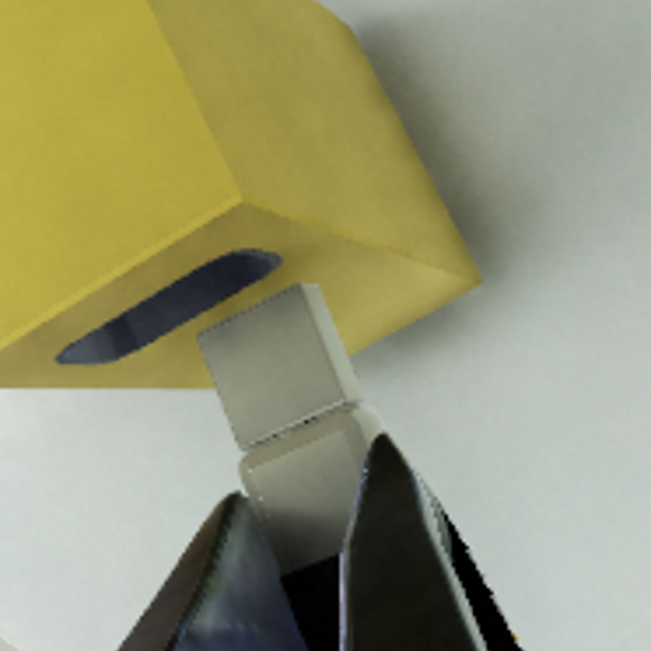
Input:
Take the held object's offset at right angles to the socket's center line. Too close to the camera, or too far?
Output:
Too far.
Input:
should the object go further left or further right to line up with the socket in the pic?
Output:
further left
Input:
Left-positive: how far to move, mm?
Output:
7.3 mm
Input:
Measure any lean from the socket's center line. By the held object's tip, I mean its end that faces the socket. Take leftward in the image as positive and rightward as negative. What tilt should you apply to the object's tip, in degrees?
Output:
4°
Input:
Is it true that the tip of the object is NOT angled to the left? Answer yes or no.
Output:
yes
